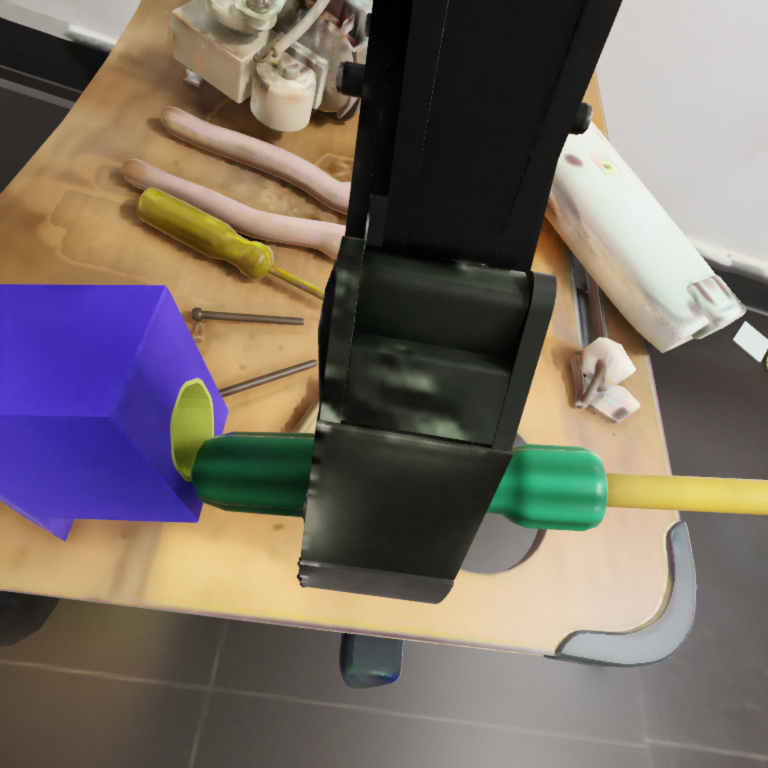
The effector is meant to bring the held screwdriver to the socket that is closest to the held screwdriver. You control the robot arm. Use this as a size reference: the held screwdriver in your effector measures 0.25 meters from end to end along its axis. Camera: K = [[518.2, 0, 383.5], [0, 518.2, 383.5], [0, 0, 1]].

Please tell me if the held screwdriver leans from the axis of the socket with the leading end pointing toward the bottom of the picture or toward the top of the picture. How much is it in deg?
Up, 1°
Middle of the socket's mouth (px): (194, 429)
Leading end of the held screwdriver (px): (198, 469)
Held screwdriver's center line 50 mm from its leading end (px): (367, 477)
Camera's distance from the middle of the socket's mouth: 16.3 cm
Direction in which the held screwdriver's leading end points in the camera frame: [-1.00, -0.04, 0.06]
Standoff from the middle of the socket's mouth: 1.6 mm
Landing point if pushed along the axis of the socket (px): (192, 468)
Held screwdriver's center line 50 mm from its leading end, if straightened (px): (367, 473)
